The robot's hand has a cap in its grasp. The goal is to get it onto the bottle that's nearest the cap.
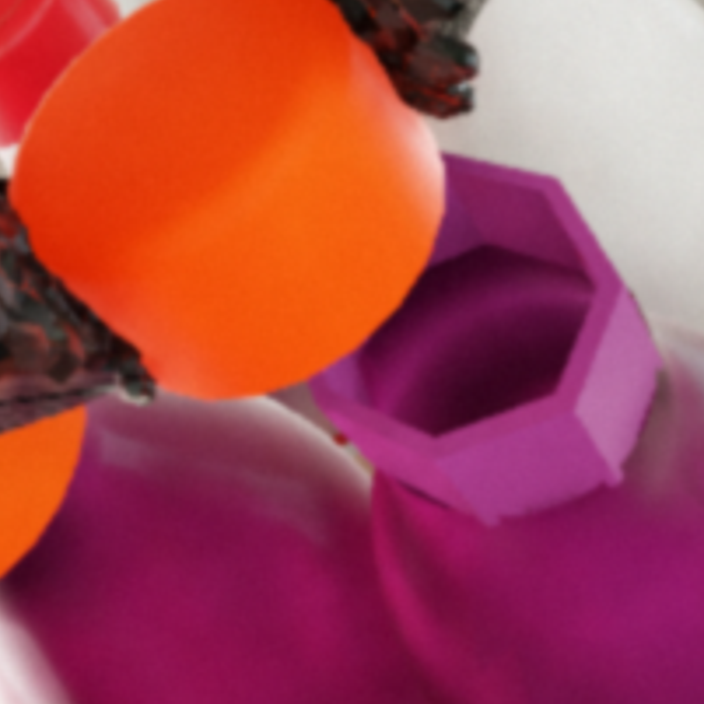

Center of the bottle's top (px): (438, 289)
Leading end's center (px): (260, 224)
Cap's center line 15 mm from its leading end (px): (158, 102)
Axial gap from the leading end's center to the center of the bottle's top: 6 mm
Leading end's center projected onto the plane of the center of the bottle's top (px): (293, 263)
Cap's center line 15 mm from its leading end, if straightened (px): (169, 116)
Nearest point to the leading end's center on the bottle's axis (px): (408, 247)

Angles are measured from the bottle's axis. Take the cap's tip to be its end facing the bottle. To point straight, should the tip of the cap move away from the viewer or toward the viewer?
away

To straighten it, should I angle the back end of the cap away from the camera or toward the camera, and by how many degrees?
Toward the camera, 8 degrees

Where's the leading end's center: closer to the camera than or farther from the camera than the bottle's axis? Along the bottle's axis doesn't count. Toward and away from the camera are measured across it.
Farther

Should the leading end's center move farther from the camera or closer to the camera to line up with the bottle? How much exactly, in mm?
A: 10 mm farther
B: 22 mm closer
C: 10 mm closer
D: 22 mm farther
C
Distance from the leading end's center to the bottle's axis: 12 mm
